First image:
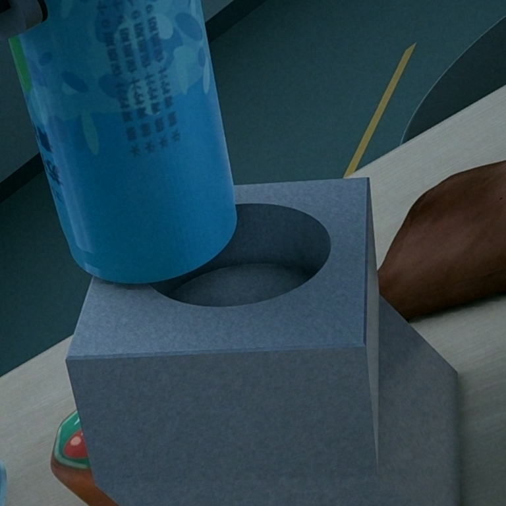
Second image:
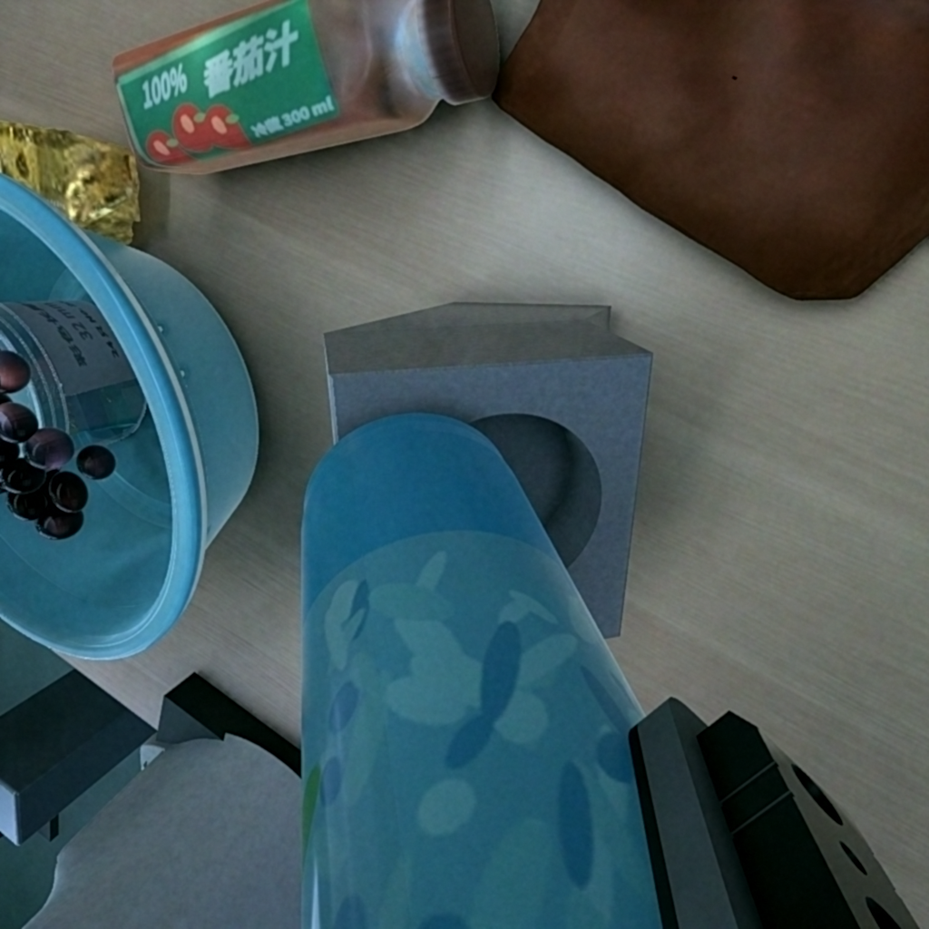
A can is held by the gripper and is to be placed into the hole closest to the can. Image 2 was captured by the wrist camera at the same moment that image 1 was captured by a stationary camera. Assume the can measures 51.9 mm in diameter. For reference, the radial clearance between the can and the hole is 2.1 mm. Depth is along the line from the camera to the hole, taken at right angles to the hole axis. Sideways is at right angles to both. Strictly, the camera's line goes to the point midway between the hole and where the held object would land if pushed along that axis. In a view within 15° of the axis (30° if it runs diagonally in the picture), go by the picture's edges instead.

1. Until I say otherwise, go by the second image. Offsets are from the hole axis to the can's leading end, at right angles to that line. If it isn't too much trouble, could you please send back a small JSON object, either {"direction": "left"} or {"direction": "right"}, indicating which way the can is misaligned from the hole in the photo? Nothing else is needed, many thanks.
{"direction": "left"}

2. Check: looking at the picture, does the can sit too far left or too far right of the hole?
Too far left

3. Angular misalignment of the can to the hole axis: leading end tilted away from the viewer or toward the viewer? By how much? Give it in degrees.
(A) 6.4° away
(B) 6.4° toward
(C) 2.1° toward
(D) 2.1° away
B

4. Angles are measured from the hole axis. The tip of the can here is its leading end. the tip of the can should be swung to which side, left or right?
left

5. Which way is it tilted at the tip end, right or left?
right

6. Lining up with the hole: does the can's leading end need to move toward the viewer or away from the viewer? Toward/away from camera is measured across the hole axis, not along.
Away

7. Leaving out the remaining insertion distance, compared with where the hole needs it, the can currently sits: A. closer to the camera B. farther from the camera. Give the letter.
A
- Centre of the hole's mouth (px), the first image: (236, 252)
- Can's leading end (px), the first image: (153, 228)
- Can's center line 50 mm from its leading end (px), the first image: (120, 87)
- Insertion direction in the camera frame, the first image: [0.12, 0.84, 0.53]
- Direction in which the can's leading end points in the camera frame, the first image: [0.13, 0.77, 0.63]
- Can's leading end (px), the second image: (410, 506)
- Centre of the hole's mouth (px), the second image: (503, 513)
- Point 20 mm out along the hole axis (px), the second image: (526, 552)
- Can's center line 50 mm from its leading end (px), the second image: (451, 662)
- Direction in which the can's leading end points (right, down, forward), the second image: [-0.22, -0.51, 0.84]
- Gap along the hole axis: 5 mm
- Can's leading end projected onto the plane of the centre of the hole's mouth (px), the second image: (407, 497)
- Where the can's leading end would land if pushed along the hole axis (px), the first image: (155, 242)

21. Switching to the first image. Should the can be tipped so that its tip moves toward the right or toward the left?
Its tip should move toward the left.

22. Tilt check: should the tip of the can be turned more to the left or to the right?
left

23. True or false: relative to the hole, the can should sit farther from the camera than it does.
False

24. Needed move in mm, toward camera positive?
13 mm

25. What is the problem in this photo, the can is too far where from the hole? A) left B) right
A

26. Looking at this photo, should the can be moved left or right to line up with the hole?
It should be moved right.
